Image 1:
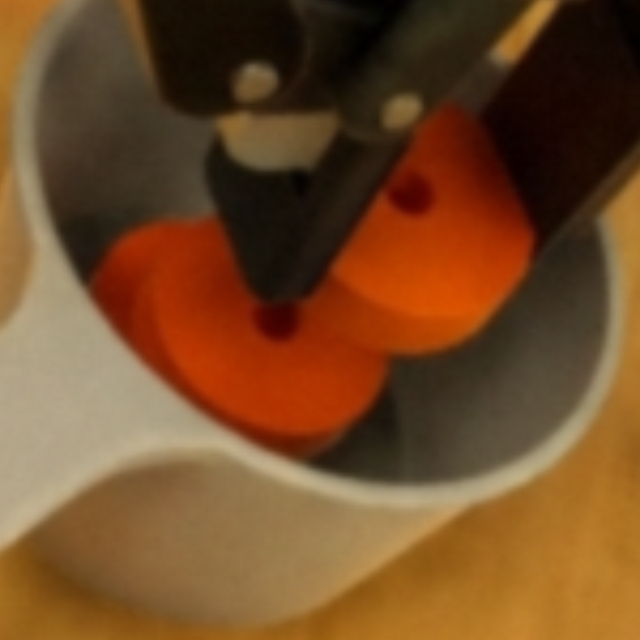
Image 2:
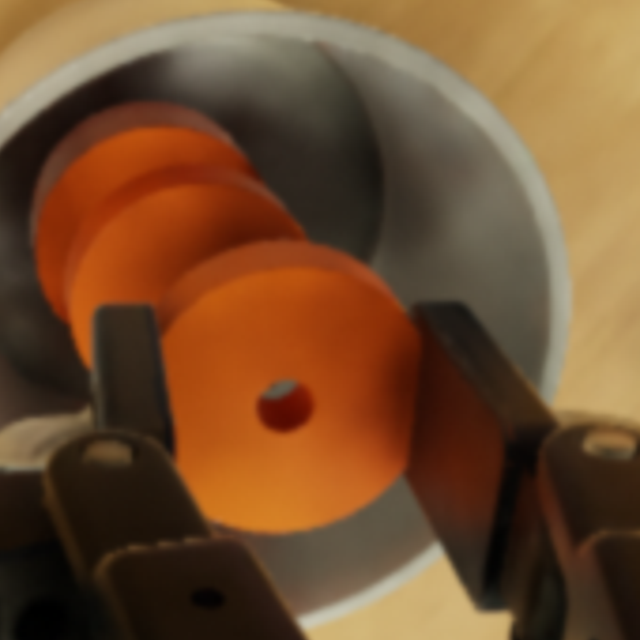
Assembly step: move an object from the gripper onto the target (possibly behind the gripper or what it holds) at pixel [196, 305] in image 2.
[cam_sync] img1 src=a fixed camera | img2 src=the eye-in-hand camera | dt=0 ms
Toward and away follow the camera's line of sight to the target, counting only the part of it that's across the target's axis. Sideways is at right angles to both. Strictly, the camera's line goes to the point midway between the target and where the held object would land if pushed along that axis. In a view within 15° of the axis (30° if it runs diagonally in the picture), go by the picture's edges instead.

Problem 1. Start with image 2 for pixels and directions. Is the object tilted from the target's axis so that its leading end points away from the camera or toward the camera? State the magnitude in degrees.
Away, 2 degrees
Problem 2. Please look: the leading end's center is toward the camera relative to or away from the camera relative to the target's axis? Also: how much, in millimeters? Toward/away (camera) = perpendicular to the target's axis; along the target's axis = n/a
Away, 3 mm
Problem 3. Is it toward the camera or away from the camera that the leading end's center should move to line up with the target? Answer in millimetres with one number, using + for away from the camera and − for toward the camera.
-3
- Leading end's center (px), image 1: x=380, y=234
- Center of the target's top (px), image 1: x=275, y=319
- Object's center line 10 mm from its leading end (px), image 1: x=409, y=191
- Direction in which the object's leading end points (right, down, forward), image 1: [-0.39, 0.38, 0.84]
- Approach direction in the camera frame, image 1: [-0.45, 0.38, 0.81]
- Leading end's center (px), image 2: x=272, y=372
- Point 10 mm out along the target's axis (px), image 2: x=209, y=333
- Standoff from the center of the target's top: 22 mm
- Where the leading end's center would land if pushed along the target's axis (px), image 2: x=238, y=308
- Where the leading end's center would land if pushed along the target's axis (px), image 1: x=314, y=319
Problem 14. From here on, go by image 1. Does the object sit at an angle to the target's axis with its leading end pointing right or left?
Right
